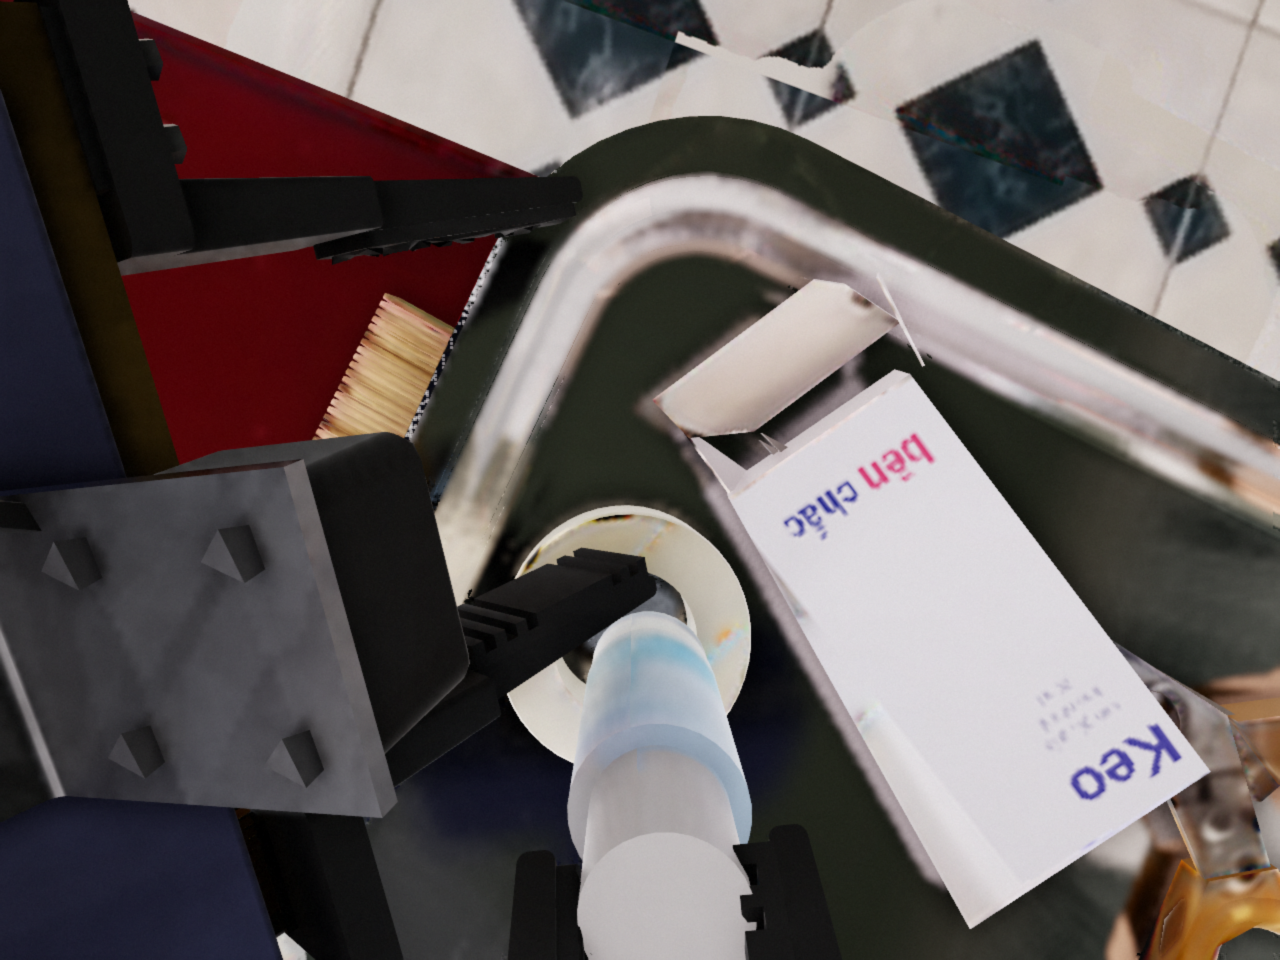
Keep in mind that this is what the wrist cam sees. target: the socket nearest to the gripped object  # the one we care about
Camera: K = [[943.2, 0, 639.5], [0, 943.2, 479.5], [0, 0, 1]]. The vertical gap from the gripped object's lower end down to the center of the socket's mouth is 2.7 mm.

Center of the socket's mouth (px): [625, 643]
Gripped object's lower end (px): [649, 668]
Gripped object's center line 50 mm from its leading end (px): [656, 771]
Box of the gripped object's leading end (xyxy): [592, 611, 707, 724]
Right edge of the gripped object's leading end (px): [708, 668]
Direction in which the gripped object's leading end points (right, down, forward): [-0.01, -0.07, 1.00]
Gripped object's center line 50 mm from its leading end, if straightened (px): [681, 764]
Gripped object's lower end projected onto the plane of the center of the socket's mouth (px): [648, 664]

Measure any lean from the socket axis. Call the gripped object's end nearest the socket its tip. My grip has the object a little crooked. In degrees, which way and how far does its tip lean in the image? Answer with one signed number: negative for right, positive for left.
-4°

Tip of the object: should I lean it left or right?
Left.

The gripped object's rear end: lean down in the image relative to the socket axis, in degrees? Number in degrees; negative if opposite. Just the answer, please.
1

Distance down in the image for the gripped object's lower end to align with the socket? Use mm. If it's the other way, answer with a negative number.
-4.0

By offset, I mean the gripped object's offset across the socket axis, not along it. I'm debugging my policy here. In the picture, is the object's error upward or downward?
Downward
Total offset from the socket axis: 5.8 mm
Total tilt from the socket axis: 4 deg
